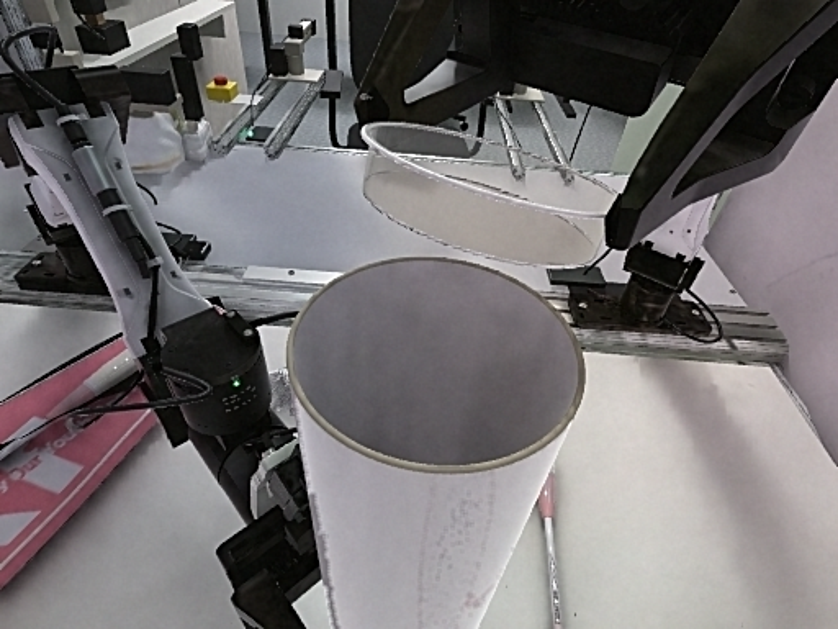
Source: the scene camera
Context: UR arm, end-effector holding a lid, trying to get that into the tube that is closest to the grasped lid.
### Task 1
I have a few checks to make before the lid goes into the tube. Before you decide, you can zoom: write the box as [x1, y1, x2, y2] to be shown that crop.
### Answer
[110, 50, 630, 570]
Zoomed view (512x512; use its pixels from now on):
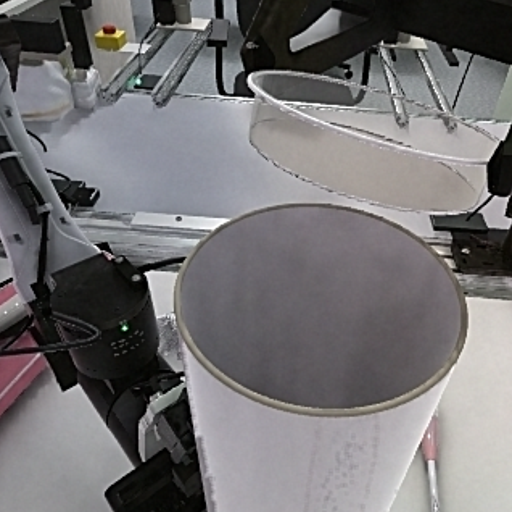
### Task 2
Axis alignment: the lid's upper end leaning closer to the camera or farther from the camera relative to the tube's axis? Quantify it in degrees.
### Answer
farther, 13°
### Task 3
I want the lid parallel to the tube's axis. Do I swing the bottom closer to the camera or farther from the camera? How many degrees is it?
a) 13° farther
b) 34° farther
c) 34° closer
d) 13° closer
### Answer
a
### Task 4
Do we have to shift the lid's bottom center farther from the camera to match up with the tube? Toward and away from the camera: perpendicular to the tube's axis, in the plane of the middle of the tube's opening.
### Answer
no
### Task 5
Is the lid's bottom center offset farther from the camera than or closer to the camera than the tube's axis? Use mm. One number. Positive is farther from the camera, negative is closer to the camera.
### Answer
34.8
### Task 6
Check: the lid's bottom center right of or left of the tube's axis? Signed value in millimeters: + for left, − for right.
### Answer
-5.2
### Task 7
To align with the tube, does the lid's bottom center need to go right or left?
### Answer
left
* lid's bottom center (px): (363,160)
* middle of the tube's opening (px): (322,284)
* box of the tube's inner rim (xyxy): [181, 205, 461, 409]
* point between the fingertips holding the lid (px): (363,118)
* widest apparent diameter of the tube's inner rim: 283 px
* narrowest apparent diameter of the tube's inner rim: 200 px
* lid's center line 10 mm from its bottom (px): (375,122)
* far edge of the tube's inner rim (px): (336,207)
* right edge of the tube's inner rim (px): (462,307)
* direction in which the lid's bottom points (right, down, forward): [-0.24, 0.84, 0.48]
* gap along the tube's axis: 13.3 mm
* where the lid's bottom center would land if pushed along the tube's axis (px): (356,202)
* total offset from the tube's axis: 35.2 mm
